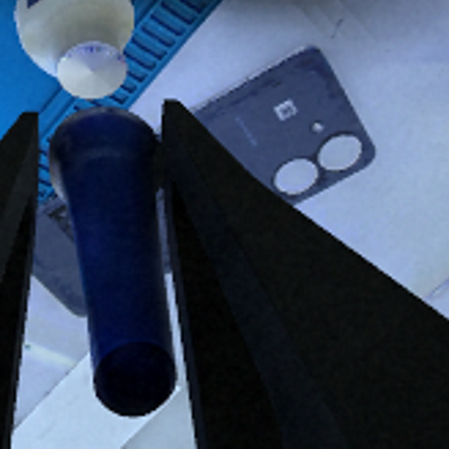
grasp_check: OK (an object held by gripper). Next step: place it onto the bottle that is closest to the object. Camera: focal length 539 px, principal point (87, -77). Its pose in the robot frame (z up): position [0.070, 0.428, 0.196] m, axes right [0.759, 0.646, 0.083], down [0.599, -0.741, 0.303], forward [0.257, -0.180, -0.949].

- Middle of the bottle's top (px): (92, 71)
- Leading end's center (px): (103, 153)
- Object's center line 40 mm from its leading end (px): (130, 328)
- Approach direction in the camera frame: [-0.08, -0.30, 0.95]
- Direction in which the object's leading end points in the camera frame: [-0.05, -0.14, 0.99]
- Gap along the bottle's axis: 29 mm
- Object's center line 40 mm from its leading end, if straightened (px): (137, 368)
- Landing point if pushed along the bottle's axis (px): (91, 72)
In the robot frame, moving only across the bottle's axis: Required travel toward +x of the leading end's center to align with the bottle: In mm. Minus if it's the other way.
0
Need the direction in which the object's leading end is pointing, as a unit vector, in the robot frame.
[0.13, -0.11, -0.99]
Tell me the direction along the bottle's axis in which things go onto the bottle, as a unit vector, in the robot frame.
[0.00, 0.00, -1.00]
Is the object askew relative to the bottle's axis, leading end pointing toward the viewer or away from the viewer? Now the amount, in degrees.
Away, 10°
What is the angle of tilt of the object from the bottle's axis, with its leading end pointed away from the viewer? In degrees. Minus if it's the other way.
10
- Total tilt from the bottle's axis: 10°
